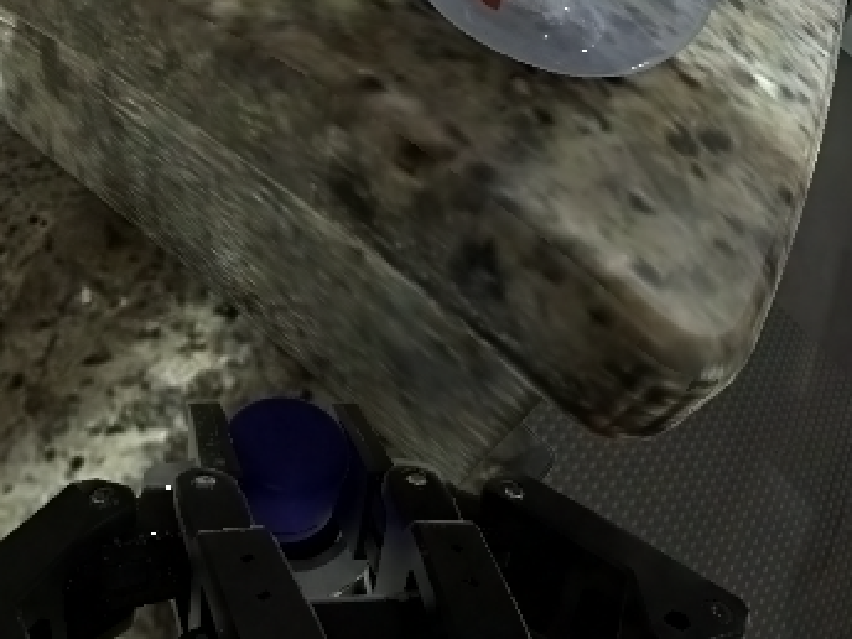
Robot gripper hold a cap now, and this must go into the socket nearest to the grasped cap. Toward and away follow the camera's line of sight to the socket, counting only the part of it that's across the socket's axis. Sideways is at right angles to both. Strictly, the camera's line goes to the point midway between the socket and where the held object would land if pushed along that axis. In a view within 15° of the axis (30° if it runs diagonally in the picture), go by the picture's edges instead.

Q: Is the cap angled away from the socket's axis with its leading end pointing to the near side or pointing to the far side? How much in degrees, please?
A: near side, 19°
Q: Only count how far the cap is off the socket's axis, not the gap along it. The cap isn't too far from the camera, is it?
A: No, it isn't.
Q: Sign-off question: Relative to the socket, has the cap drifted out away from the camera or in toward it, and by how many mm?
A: In toward the camera, 4 mm
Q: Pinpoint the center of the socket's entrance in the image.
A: (293, 504)
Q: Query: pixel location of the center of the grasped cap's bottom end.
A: (275, 492)
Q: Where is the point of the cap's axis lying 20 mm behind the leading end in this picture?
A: (288, 439)
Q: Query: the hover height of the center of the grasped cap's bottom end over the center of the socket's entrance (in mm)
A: 18 mm
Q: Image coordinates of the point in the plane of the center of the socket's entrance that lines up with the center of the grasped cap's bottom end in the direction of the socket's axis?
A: (270, 511)
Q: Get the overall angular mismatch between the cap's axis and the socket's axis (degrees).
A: 19°
